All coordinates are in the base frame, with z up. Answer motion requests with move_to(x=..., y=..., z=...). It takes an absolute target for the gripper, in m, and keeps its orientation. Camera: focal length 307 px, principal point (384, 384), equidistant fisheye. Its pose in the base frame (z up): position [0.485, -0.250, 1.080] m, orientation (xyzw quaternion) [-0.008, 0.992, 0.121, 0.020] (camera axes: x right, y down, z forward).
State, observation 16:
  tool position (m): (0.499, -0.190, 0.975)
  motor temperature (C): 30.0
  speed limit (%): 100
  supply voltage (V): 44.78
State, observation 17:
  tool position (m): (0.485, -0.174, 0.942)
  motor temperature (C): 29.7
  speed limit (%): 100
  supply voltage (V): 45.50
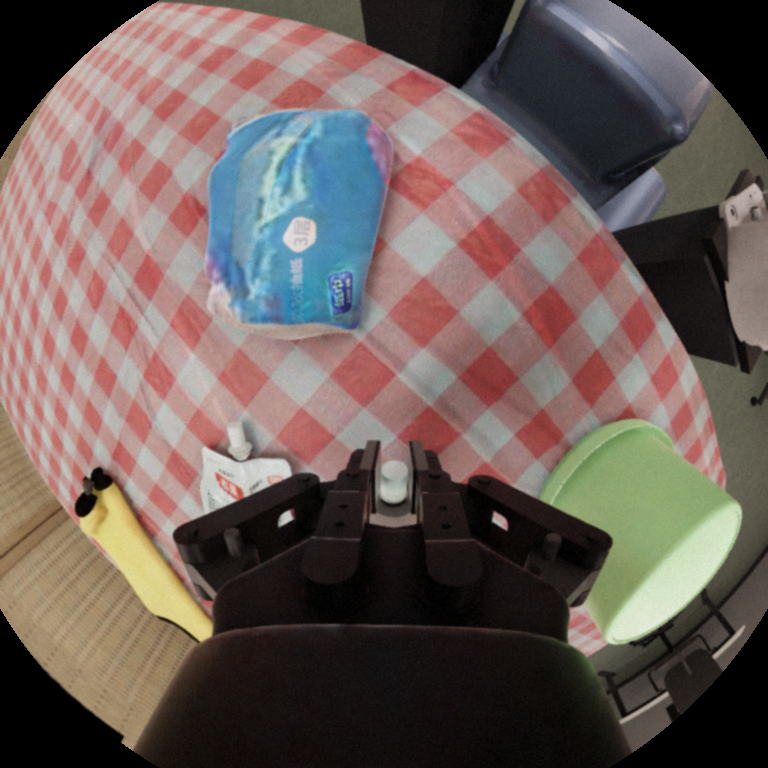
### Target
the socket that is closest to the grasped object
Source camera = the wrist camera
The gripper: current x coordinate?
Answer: 0.485 m
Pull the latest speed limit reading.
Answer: 100%
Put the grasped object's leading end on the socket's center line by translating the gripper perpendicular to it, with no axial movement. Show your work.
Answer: Now at (0.485, -0.174, 0.942)
Move by (0.000, 0.000, 0.001)
x: 0.485 + 0.000 = 0.485
y: -0.174 + 0.000 = -0.174
z: 0.942 + 0.001 = 0.943
Answer: move_to(x=0.485, y=-0.174, z=0.943)
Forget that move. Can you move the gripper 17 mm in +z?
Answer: move_to(x=0.485, y=-0.174, z=0.959)
